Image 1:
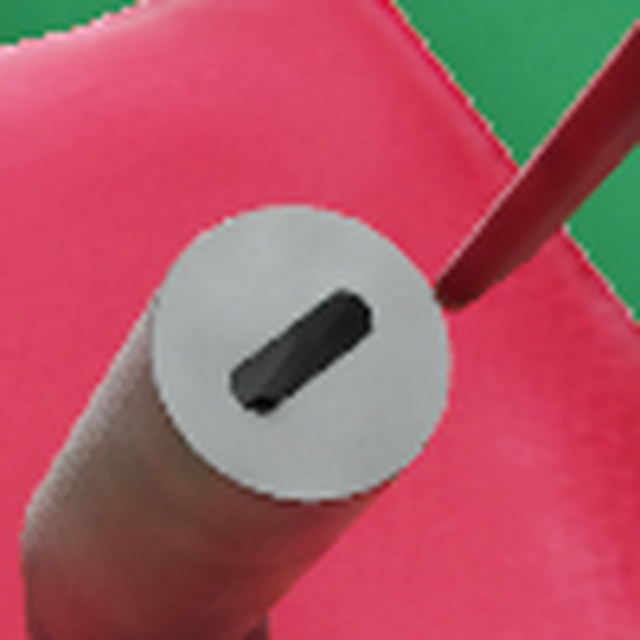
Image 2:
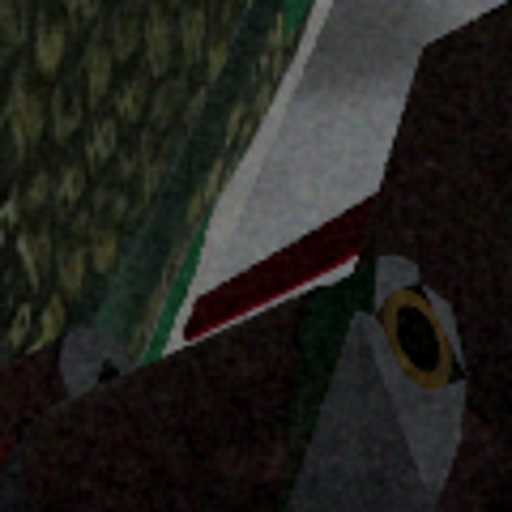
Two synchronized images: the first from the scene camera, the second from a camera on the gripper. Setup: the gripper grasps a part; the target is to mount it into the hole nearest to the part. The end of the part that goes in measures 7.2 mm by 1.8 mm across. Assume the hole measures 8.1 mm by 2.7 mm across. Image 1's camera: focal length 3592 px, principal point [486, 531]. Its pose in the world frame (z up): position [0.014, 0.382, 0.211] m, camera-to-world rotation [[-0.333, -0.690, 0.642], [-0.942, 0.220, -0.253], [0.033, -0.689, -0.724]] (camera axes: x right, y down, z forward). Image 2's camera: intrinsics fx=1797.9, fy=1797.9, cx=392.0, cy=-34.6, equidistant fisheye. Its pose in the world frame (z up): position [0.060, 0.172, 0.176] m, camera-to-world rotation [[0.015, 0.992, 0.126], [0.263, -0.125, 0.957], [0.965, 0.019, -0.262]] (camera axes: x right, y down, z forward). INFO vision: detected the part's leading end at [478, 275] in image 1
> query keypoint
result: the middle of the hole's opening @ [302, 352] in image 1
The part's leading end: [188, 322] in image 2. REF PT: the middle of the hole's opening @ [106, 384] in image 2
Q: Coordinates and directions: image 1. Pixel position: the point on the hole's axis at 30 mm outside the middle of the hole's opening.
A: [468, 135]

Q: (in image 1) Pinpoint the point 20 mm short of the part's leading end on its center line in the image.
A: [614, 117]

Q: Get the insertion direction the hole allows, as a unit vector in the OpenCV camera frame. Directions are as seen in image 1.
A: [-0.26, 0.24, 0.94]

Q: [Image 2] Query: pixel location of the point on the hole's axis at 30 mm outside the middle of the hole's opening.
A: [312, 273]

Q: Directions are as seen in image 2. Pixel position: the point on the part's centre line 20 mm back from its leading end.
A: [335, 240]

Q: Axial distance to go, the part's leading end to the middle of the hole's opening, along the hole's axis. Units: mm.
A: 16.1 mm

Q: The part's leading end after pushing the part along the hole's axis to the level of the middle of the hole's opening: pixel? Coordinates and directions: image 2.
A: [80, 381]

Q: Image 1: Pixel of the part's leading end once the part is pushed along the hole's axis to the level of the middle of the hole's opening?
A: [389, 378]

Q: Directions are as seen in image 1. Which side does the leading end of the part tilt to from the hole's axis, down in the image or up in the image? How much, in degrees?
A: 0°

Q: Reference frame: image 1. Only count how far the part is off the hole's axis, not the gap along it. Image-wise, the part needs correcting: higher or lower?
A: Higher

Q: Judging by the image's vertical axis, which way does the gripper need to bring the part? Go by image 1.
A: Up

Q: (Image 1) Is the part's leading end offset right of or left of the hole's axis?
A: right

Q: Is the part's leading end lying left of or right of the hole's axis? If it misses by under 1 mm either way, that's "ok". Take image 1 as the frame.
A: right

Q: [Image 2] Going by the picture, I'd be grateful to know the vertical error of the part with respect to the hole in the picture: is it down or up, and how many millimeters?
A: Up, 1.7 mm
